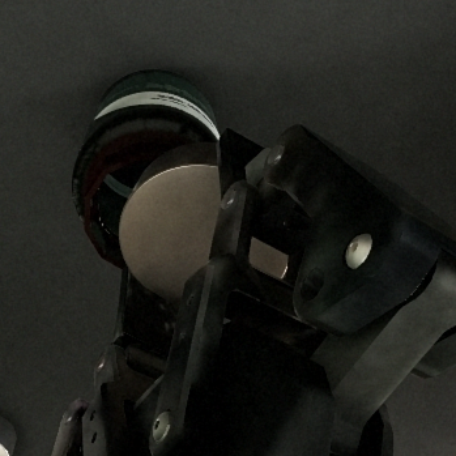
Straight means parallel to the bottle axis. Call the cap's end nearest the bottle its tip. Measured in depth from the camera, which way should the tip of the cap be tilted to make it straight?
Away from the camera

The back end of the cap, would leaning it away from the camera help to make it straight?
No

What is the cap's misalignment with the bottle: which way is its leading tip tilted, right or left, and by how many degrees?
Right, 11.0 degrees

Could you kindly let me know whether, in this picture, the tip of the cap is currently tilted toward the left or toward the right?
The tip is tilted toward the right.

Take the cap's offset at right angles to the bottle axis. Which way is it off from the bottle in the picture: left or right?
Right

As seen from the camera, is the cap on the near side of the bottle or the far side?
near

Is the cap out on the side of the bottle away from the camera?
No
